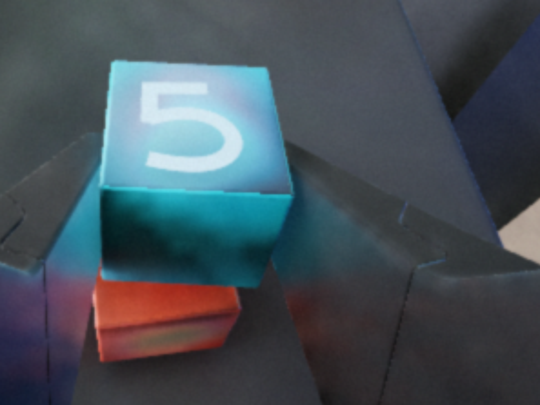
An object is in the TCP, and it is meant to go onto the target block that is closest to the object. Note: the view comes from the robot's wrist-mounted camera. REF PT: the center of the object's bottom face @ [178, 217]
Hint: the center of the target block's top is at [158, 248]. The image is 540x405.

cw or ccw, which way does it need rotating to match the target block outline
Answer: ccw

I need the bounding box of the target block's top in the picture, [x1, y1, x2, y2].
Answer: [84, 179, 243, 330]

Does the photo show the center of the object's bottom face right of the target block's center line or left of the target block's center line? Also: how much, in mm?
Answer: 3.1 mm right

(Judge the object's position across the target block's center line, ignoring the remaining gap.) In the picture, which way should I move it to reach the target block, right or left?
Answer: left

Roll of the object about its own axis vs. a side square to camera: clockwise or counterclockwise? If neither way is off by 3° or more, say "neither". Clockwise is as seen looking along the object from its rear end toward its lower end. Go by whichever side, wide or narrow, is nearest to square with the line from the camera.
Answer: counterclockwise

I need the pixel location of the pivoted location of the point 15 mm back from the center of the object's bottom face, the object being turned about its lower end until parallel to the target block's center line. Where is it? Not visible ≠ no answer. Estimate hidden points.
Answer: [184, 182]

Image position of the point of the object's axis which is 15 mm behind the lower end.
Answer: [185, 172]

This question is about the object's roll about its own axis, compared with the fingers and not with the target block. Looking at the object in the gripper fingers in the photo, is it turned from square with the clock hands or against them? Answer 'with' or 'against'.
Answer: with

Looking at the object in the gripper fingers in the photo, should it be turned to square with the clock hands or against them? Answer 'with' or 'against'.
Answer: against

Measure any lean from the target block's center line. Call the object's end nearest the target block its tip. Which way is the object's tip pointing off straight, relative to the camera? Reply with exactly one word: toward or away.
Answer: toward

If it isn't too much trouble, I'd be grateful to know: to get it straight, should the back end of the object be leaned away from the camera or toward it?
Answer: Toward

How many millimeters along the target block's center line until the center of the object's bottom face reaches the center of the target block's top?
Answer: 9.0 mm

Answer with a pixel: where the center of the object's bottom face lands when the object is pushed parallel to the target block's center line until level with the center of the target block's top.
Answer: [175, 234]

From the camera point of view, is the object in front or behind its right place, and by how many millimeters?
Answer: Behind, 3.7 mm
